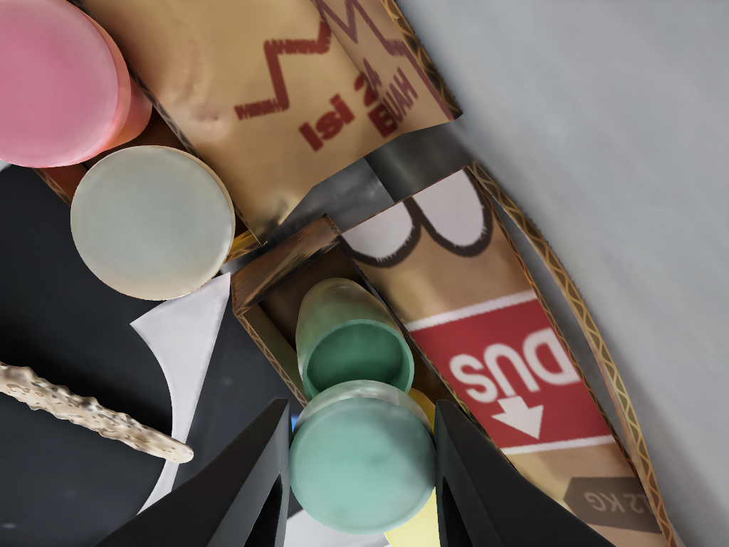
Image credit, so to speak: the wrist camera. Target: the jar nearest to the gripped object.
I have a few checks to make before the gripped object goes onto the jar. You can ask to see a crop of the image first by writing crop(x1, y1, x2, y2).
crop(190, 237, 500, 547)
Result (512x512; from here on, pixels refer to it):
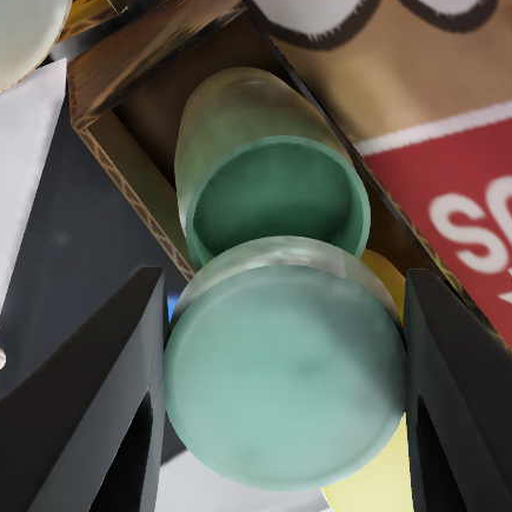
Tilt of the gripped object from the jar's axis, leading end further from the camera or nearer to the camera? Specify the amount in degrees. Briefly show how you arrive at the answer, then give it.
Leading end at (285, 346)
10 mm back along its center line: (285, 387)
If it were straight, that would be at (298, 389)
The difference has a component of 6.1 px nearer to the camera
At about 7.35 px/mm, that's 6.1 / 7.35 = 0.8 mm
Its rear end leans asin(0.8 / 10) = 5° that way, so its leading end points further from the camera
Answer: 5° further
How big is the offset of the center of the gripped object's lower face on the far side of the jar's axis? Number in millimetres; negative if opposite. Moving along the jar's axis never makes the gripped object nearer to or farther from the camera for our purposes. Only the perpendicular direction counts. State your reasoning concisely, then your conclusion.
Leading end at (285, 346), jar at (279, 225)
Gap along the axis ≈ 7.3 mm
Pushed straight on, it lands at (277, 318)
Its miss has a component of 87.6 px further from the camera
Scale that way ≈ 6.69 px/mm
Offset = 87.6 / 6.69 = 13.1 mm
Answer: +13.1
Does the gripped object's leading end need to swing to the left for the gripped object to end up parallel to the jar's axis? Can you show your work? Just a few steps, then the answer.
Leading end at (285, 346)
10 mm back along its center line: (285, 387)
If it were straight, that would be at (298, 389)
The difference has a component of 12.1 px to the left
At about 8.41 px/mm, that's 12.1 / 8.41 = 1.4 mm
Its rear end leans asin(1.4 / 10) = 8° that way, so its leading end points to the right
Answer: yes
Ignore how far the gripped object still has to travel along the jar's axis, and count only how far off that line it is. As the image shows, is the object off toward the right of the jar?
No
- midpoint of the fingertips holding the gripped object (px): (285, 305)
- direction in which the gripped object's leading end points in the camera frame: [0.00, -0.19, 0.98]
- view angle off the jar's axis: 24°
